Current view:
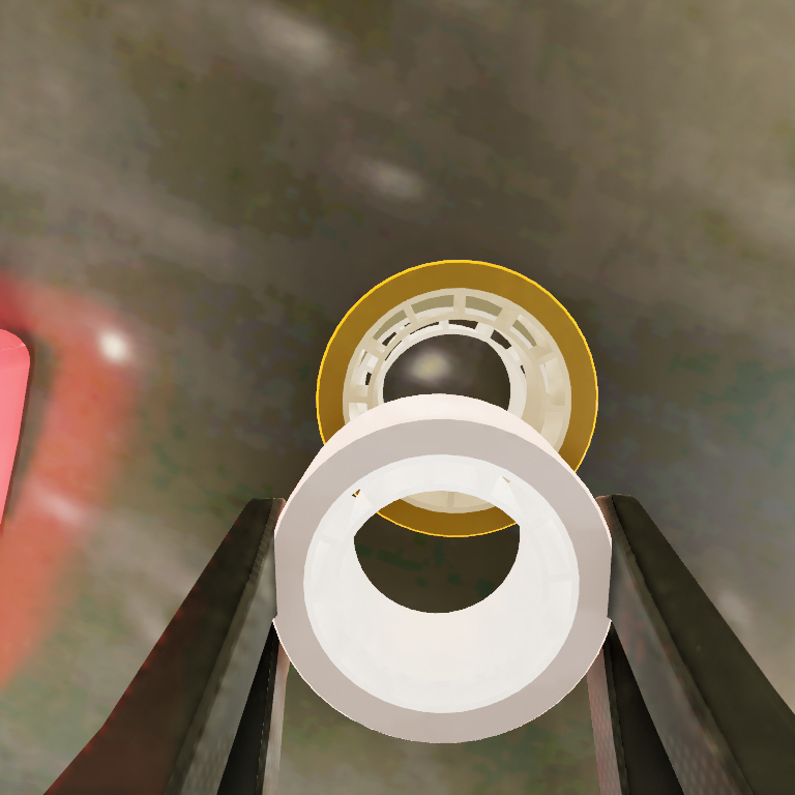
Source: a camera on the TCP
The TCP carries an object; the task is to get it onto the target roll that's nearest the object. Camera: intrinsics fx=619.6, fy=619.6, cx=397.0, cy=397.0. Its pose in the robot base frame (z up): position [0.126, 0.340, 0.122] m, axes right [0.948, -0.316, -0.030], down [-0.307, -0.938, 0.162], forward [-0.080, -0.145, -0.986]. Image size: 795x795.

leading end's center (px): [436, 535]
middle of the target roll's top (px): [456, 404]
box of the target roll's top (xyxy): [316, 259, 598, 537]
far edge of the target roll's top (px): [478, 537]
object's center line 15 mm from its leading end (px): [439, 580]
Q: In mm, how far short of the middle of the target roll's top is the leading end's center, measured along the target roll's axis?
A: Hard to tell from nearly end-on: roughly 0 to 9 mm. A look from the side would help.
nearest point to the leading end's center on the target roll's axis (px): [457, 406]
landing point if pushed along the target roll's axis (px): [435, 530]
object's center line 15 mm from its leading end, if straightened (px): [440, 580]
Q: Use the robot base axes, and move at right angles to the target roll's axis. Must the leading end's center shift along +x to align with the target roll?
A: yes
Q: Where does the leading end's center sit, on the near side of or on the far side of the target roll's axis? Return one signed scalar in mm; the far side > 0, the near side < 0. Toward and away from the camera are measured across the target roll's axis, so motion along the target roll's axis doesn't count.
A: 19.2
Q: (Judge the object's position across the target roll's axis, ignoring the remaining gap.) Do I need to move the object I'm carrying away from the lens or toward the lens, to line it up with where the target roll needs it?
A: I need to move it toward the lens.
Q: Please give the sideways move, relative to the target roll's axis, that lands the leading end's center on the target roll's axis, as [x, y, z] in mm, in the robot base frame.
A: [9.1, 18.1, 0.0]
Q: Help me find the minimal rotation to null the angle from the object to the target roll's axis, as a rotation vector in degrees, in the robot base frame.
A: [0, 0, 0]
